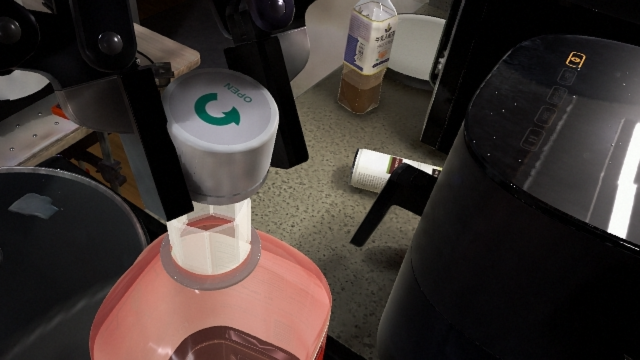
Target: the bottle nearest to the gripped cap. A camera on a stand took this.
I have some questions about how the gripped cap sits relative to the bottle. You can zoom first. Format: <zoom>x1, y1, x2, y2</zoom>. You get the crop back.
<zoom>60, 0, 330, 270</zoom>
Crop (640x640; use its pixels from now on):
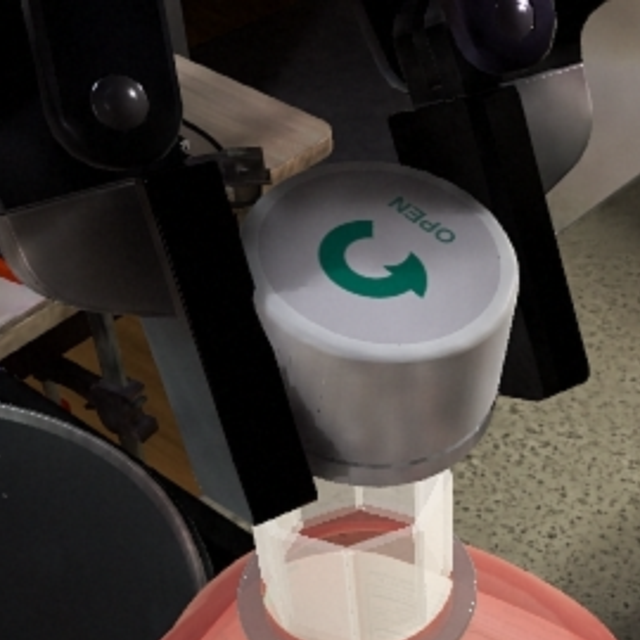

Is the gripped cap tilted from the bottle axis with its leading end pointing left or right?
Left

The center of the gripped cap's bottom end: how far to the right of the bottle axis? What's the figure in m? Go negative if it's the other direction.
0.0032

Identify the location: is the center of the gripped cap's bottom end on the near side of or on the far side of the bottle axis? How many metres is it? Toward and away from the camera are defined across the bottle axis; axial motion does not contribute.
Far side, 0.0029 m

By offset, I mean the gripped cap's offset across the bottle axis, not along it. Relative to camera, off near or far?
Far

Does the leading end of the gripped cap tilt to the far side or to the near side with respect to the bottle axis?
Far side
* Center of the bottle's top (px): (348, 477)
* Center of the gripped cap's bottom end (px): (368, 382)
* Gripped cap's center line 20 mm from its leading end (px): (380, 271)
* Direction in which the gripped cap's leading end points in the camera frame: [-0.23, 0.58, 0.78]
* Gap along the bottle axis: 0.0138 m
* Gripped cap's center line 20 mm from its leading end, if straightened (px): (361, 250)
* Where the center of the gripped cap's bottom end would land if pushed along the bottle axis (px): (372, 459)
